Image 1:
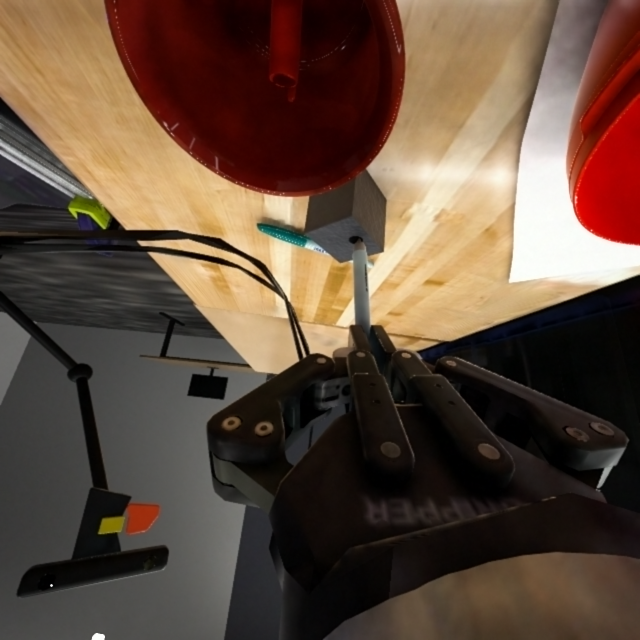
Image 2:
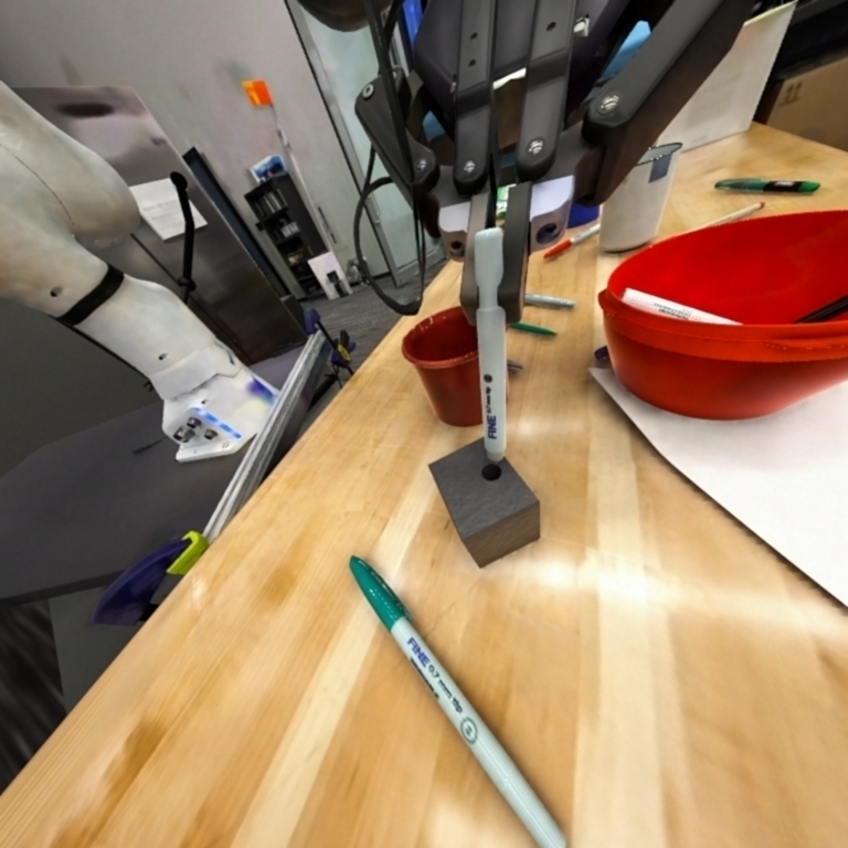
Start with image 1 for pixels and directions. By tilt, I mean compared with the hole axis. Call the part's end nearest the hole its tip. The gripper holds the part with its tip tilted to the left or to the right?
The tip is tilted to the left.

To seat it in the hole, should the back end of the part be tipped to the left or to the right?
left

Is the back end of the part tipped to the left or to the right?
right

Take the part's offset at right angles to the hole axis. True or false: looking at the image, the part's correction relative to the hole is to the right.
False

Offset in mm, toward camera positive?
4 mm

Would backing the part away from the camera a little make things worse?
No

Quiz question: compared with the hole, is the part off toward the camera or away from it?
Toward it

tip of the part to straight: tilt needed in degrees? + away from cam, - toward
-8°

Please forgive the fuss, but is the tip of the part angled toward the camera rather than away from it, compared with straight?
No
